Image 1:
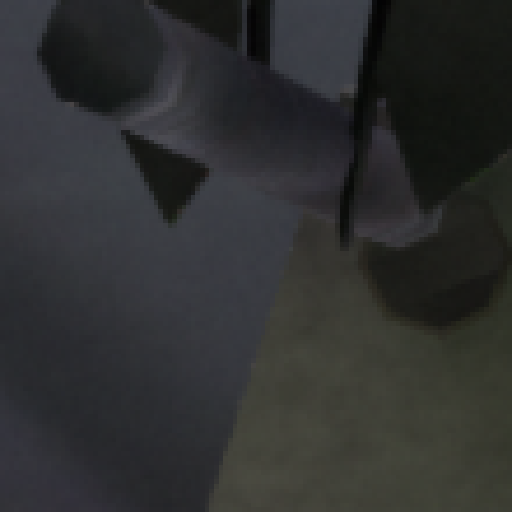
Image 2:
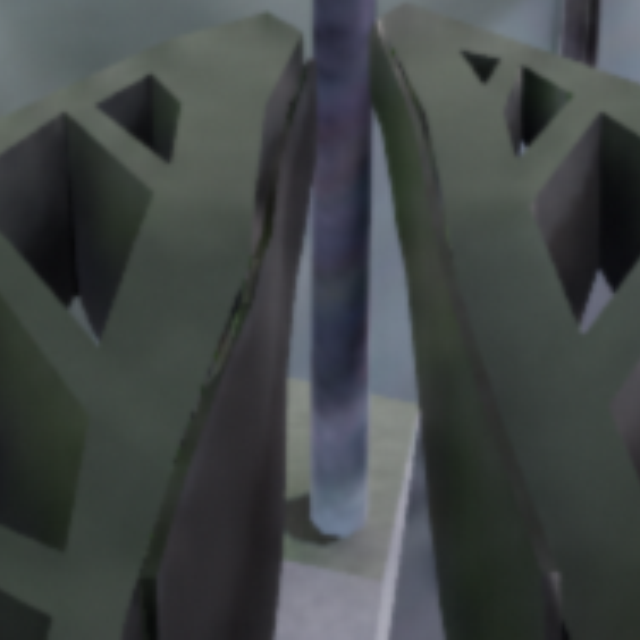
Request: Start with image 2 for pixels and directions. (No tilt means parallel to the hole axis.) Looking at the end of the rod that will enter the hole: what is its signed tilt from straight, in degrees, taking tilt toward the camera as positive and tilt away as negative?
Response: -9.1°
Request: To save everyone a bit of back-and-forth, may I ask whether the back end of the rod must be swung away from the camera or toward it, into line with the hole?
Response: Away
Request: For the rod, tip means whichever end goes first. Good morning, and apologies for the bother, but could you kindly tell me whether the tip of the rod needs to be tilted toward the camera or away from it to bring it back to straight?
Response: Toward
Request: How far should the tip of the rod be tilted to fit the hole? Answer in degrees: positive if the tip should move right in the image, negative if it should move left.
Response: -5.7°
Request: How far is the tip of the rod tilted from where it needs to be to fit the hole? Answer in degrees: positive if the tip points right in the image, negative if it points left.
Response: +5.7°
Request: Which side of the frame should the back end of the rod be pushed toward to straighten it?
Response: Right
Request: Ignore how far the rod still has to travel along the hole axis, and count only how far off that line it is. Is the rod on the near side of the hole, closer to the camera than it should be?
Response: Yes
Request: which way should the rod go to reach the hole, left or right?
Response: left
